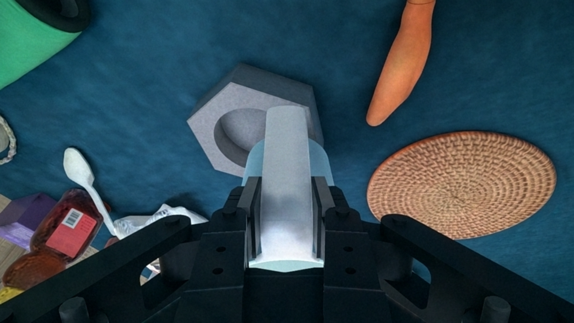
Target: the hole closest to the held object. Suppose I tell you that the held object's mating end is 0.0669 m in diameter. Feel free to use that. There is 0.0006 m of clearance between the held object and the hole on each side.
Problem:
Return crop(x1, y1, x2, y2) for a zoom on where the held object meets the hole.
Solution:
crop(130, 60, 390, 320)
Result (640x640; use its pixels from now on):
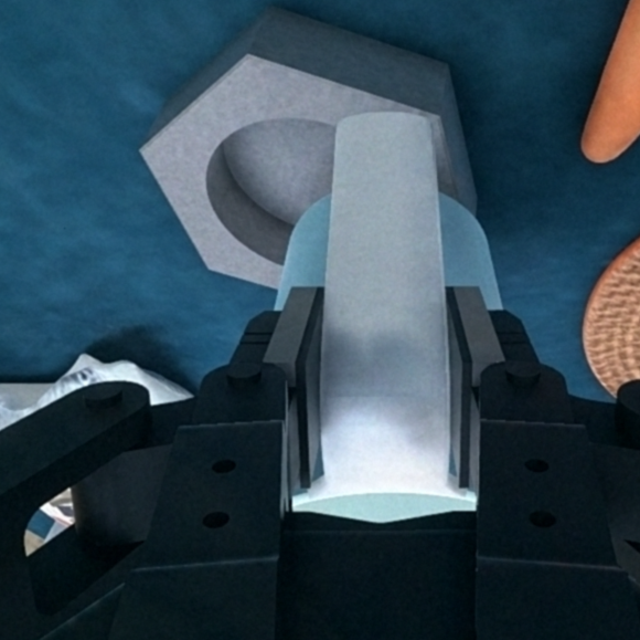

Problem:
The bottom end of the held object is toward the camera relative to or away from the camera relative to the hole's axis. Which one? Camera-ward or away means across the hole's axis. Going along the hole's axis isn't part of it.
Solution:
away

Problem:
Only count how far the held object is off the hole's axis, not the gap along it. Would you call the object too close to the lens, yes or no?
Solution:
No

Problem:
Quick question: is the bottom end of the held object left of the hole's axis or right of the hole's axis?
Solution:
right

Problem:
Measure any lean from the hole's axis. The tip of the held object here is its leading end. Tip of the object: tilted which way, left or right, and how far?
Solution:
7.4° to the left

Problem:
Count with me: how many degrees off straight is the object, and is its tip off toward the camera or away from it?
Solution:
3.2 degrees, away from the camera.

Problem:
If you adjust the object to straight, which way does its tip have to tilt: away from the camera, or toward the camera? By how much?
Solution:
Toward the camera, 3.2 degrees

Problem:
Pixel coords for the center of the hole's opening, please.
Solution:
(309, 203)

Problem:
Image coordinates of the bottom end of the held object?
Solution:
(388, 252)

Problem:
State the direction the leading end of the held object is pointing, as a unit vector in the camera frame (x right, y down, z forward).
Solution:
[0.00, -0.71, 0.70]

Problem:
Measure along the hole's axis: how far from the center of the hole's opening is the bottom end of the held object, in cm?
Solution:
0.6 cm

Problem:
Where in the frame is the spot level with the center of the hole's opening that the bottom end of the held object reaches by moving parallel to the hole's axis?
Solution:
(390, 238)
